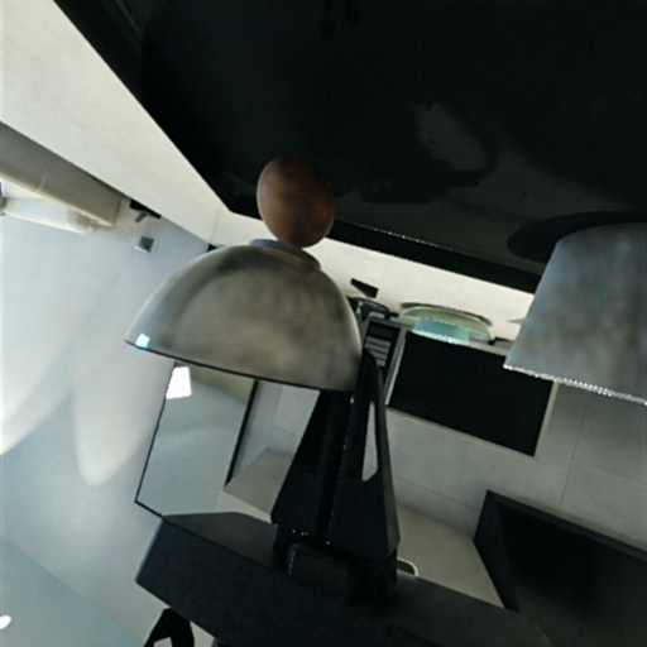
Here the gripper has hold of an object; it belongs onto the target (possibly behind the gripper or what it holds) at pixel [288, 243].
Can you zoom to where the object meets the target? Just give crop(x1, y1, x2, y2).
crop(190, 180, 390, 380)
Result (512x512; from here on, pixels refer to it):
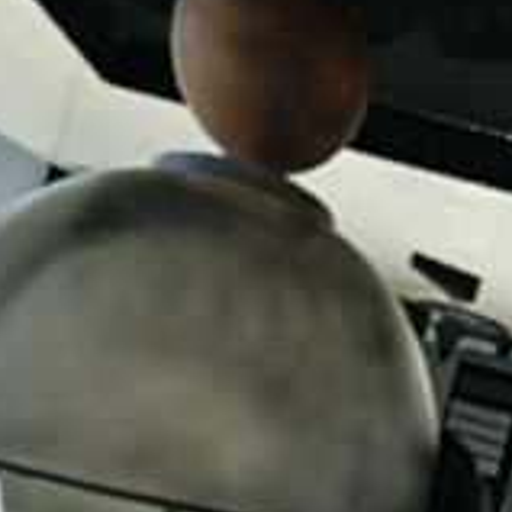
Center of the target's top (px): (252, 162)
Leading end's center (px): (243, 203)
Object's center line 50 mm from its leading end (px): (185, 412)
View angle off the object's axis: 69°
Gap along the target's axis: 10 mm
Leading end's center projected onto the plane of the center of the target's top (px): (254, 163)
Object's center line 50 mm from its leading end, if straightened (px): (184, 410)
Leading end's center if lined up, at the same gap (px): (240, 202)
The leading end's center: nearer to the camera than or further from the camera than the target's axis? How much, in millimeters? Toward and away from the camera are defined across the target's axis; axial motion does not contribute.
Hard to tell from this view: probably between 3 mm nearer and 8 mm further. I'd look again from closer, or from another side.
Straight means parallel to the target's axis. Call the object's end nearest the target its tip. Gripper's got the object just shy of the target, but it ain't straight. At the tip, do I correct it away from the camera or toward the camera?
Toward
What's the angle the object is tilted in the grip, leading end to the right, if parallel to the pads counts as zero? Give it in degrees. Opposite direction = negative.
11
